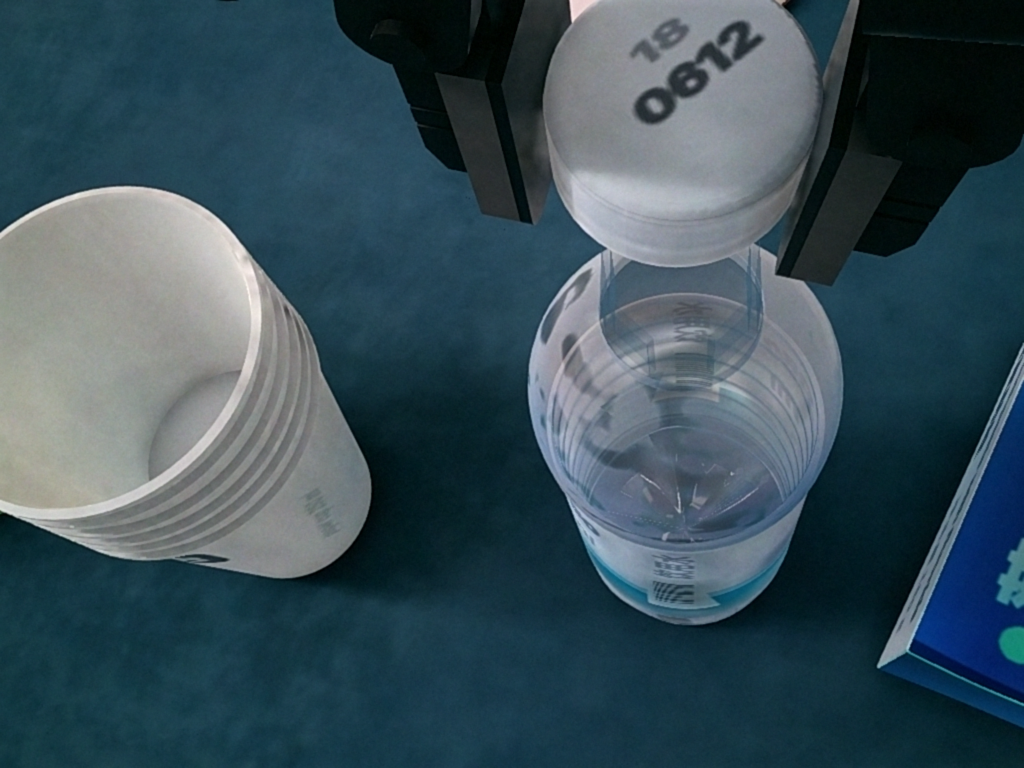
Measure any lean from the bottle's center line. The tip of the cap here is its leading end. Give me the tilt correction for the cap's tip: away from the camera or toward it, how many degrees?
Toward the camera, 7°
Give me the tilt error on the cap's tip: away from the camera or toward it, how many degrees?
Away from the camera, 7°
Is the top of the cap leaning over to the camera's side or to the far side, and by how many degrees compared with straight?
To the camera's side, 7 degrees.
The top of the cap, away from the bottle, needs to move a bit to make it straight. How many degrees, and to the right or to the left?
3° to the left
